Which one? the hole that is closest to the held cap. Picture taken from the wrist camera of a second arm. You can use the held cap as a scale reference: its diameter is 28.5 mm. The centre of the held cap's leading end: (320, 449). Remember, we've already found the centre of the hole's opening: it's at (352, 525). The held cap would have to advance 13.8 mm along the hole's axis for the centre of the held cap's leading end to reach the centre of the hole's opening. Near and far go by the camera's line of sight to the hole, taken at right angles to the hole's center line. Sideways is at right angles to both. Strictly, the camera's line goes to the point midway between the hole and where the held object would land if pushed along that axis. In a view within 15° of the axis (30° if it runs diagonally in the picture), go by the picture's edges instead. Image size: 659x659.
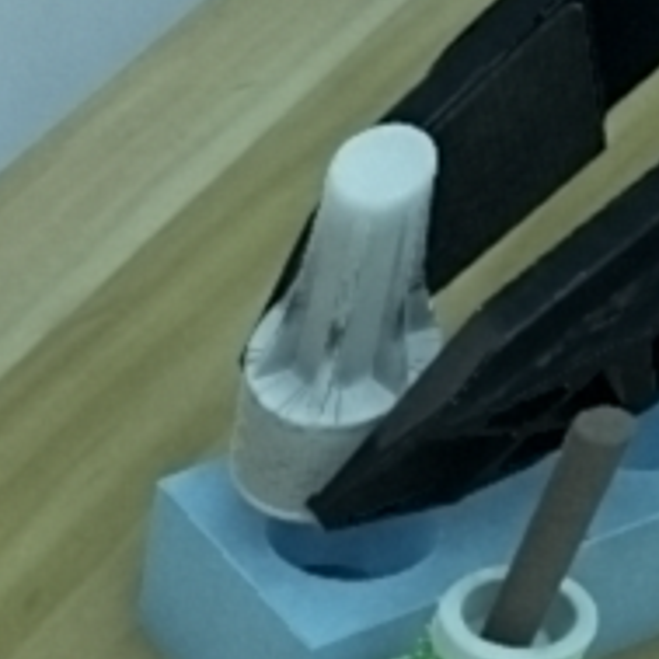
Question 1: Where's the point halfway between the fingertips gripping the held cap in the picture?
(277, 448)
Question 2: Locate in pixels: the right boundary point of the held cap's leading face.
(412, 454)
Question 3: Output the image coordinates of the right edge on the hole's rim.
(441, 534)
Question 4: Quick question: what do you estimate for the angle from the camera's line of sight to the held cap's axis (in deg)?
46°
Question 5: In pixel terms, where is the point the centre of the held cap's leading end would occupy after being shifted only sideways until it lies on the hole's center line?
(377, 441)
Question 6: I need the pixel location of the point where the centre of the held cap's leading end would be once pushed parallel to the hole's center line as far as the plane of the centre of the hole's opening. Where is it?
(298, 532)
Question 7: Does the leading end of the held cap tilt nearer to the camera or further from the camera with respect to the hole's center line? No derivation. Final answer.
further
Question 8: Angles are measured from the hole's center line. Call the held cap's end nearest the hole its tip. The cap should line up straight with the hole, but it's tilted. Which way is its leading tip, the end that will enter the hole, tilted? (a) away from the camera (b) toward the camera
a
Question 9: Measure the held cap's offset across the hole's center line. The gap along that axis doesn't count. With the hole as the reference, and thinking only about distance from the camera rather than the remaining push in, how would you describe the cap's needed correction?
Further from the camera
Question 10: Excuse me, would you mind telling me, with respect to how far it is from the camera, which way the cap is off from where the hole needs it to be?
Too near the camera
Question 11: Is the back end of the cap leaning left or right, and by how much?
Left, 2°
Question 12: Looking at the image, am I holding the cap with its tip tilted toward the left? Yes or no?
No
